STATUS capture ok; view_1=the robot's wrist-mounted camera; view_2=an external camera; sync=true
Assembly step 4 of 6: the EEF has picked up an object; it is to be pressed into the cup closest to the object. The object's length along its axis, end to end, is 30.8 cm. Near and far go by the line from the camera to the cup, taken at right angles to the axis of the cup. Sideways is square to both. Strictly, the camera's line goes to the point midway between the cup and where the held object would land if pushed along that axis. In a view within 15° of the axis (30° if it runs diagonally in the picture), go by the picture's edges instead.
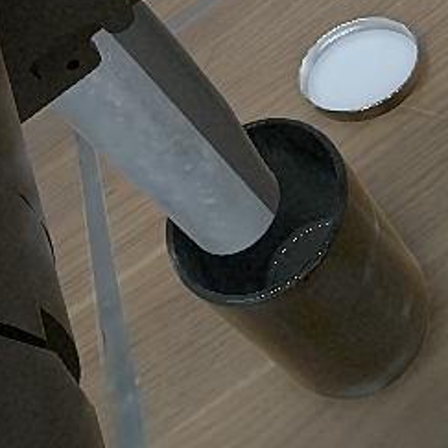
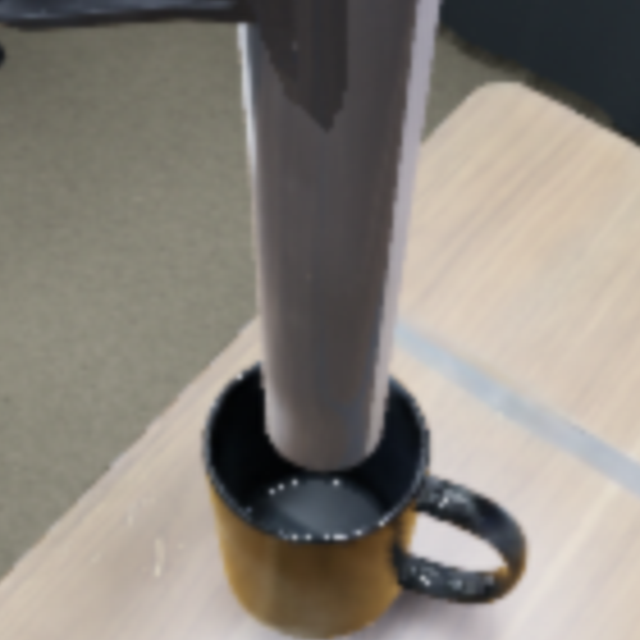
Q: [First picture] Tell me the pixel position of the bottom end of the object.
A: [234, 206]
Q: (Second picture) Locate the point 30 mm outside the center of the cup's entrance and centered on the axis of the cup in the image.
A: [318, 394]
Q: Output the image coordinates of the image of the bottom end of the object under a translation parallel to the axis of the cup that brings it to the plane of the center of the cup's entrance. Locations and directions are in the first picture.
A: [237, 209]
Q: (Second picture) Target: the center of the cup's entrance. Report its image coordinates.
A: [317, 440]
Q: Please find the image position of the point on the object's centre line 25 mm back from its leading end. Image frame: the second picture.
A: [326, 384]
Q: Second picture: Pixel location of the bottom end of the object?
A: [324, 423]
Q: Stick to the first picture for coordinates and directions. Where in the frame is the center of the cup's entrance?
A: [248, 199]
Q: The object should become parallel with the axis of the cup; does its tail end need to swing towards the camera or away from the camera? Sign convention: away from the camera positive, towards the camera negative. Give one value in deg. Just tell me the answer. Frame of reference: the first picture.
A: 0
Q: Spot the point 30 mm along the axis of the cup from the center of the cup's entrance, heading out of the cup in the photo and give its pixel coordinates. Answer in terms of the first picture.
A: [214, 161]
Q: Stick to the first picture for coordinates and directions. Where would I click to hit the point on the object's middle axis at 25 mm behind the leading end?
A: [205, 175]
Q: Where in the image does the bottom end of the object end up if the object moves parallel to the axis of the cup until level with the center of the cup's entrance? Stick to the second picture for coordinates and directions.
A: [324, 427]
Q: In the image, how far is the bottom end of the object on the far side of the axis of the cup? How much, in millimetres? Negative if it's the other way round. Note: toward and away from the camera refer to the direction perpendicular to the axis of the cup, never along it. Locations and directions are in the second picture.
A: +6
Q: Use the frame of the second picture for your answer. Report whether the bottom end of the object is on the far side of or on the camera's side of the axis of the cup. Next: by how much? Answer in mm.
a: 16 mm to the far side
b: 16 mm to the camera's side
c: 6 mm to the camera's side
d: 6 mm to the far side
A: d
